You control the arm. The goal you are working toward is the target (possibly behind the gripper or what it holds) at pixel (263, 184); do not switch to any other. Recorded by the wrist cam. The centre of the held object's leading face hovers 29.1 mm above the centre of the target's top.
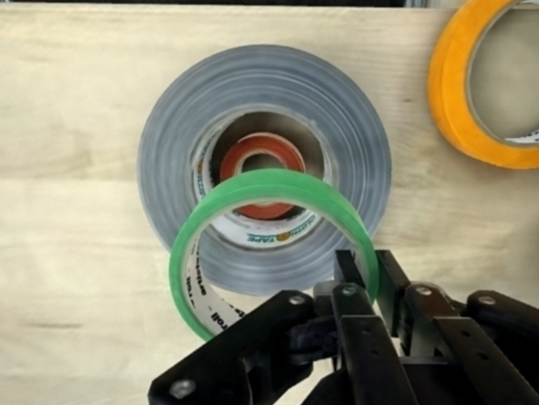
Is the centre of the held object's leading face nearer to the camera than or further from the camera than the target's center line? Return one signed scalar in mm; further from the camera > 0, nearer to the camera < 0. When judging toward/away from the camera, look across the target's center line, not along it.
27
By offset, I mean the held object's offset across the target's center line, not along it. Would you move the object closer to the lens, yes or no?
Yes
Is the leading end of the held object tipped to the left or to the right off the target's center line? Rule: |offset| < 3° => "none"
none
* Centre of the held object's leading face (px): [275, 256]
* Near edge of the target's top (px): [291, 46]
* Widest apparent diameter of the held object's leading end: 185 px
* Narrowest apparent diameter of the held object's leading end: 160 px
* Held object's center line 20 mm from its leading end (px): [273, 278]
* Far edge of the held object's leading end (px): [258, 328]
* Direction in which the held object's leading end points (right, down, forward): [0.03, -0.39, 0.92]
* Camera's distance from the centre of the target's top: 20.0 cm
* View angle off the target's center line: 14°
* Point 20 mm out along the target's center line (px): [259, 194]
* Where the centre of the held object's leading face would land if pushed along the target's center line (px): [278, 234]
